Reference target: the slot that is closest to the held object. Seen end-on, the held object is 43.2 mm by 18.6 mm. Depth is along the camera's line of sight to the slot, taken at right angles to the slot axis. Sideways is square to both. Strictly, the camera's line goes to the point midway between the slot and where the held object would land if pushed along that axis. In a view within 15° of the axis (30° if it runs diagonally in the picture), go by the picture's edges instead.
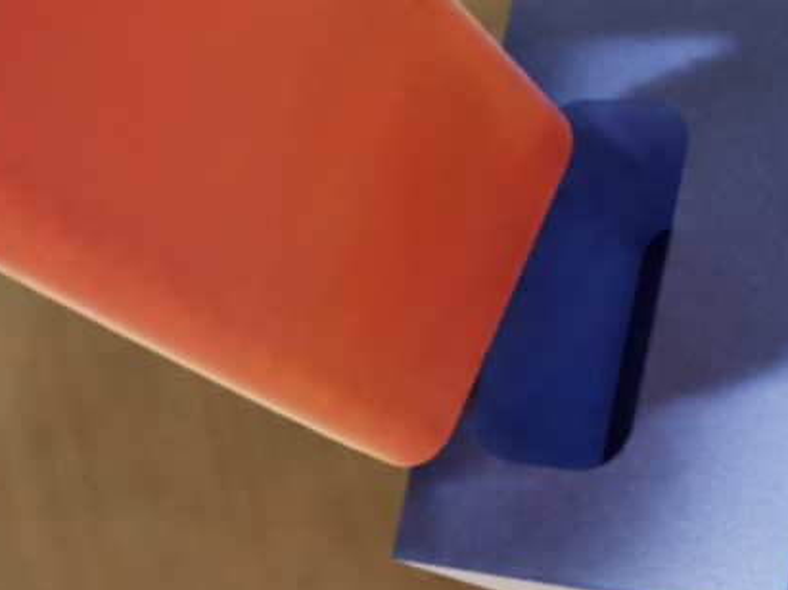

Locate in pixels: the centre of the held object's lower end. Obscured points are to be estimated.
(446,277)

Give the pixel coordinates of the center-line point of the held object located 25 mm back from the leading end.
(309,176)

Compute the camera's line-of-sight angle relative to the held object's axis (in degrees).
39

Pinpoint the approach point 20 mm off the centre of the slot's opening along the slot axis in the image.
(498,208)

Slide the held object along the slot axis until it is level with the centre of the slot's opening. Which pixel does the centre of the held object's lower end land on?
(496,313)

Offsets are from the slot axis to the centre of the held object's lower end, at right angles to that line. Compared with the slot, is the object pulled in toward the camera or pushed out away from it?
Pushed out

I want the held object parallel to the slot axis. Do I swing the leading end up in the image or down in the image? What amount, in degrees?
0 degrees

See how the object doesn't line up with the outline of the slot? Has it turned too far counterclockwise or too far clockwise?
clockwise

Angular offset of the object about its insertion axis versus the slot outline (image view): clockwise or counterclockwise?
clockwise

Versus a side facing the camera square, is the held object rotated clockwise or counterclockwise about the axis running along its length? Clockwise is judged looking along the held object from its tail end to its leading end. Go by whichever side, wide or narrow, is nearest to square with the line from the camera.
Counterclockwise
